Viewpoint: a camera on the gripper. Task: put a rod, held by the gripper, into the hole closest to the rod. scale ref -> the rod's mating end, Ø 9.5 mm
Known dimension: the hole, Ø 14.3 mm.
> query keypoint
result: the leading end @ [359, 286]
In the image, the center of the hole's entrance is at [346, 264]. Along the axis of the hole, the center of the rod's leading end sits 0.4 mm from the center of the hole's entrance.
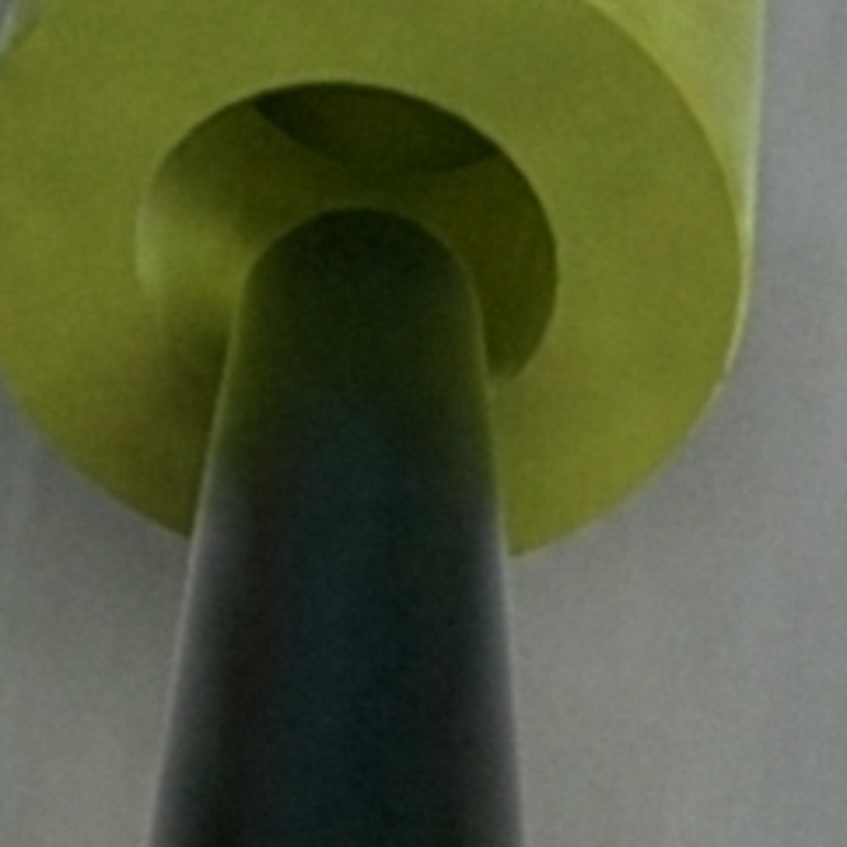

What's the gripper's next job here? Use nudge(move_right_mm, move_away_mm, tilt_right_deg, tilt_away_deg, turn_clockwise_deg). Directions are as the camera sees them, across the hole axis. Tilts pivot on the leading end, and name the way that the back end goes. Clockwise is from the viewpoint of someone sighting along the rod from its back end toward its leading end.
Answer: nudge(-0.6, -0.5, -4, 5, 0)
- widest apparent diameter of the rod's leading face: 228 px
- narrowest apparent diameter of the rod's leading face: 198 px
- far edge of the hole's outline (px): [311, 433]
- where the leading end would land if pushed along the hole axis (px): [361, 279]
